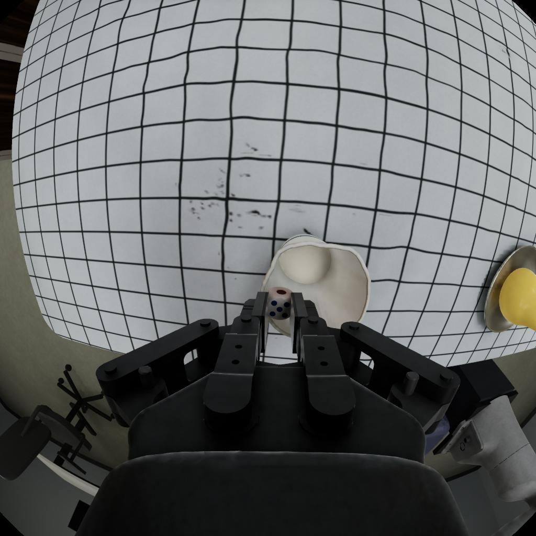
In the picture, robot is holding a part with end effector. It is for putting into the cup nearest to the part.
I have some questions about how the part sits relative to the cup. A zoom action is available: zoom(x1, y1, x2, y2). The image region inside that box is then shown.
zoom(140, 100, 420, 380)
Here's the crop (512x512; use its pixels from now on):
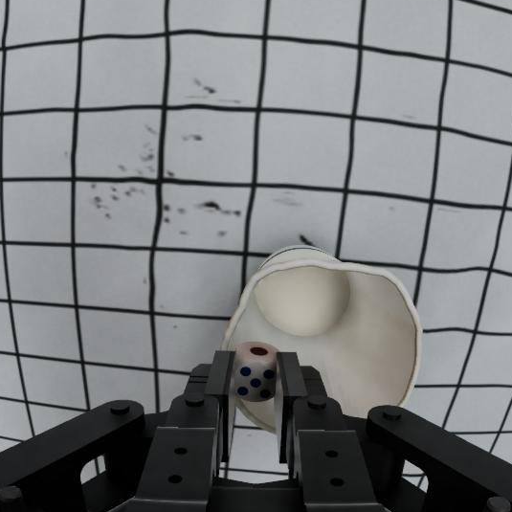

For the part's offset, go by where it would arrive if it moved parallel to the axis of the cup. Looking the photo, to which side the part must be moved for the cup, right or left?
Right

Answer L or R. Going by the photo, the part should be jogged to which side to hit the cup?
R

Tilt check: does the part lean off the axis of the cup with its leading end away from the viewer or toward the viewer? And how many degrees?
Away, 1°

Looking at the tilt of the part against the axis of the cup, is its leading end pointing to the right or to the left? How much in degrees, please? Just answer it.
0°
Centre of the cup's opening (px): (327, 356)
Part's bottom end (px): (255, 360)
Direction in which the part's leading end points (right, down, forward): [0.05, -0.37, 0.93]
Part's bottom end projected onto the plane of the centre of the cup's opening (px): (255, 359)
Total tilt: 1°
